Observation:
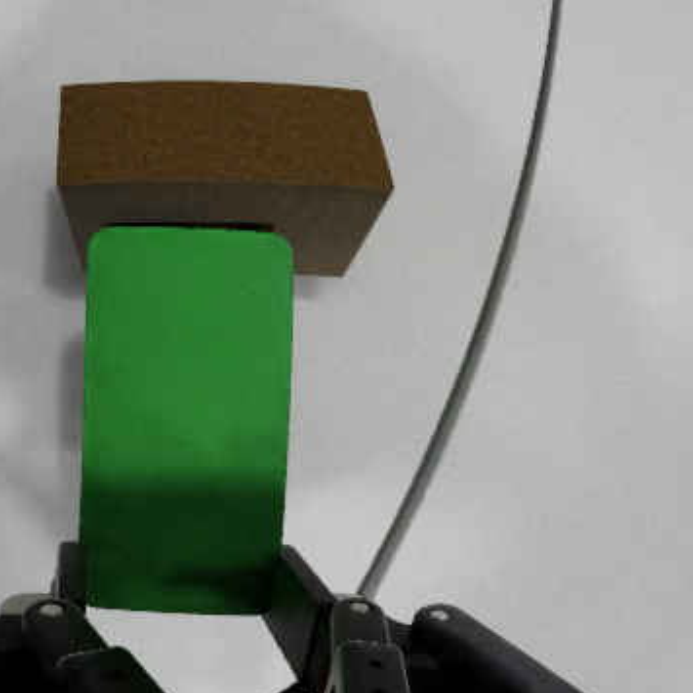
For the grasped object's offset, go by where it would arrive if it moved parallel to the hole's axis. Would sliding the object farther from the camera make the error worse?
No
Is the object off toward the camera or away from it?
toward
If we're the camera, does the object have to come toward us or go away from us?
away from us
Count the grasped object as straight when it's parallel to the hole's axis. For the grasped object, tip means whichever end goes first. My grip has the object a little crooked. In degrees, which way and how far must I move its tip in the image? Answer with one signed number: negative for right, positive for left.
3°
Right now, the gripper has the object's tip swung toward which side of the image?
Right
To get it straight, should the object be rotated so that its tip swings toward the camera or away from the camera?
Away from the camera
